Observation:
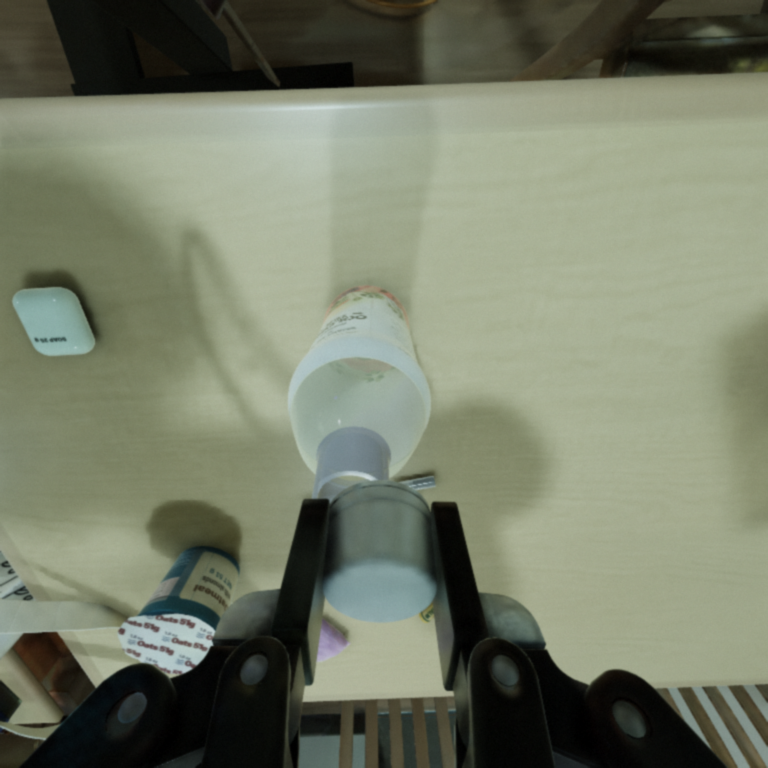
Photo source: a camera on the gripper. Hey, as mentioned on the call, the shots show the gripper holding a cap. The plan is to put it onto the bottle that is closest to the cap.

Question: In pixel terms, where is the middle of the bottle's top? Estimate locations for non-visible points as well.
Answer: (351, 502)
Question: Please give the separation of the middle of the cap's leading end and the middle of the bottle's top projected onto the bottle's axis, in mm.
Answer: 3.6
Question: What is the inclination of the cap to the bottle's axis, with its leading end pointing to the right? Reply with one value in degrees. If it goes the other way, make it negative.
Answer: +1
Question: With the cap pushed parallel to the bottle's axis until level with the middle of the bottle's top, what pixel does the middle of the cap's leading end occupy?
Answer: (378, 506)
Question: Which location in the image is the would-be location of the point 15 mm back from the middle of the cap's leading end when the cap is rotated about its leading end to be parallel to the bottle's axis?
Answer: (378, 557)
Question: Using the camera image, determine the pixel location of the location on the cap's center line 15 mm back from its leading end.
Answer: (378, 561)
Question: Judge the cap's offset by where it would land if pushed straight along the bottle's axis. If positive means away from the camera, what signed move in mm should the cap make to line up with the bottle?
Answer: -1.3 mm
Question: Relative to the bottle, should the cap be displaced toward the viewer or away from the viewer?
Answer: Toward the viewer
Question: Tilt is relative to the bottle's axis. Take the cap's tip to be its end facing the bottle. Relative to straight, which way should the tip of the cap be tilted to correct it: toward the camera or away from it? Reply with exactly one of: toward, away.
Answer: away
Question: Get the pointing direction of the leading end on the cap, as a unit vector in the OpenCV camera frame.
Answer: [0.00, -0.52, 0.85]
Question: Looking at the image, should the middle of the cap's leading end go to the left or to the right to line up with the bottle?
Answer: Left
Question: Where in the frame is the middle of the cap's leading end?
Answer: (378, 515)
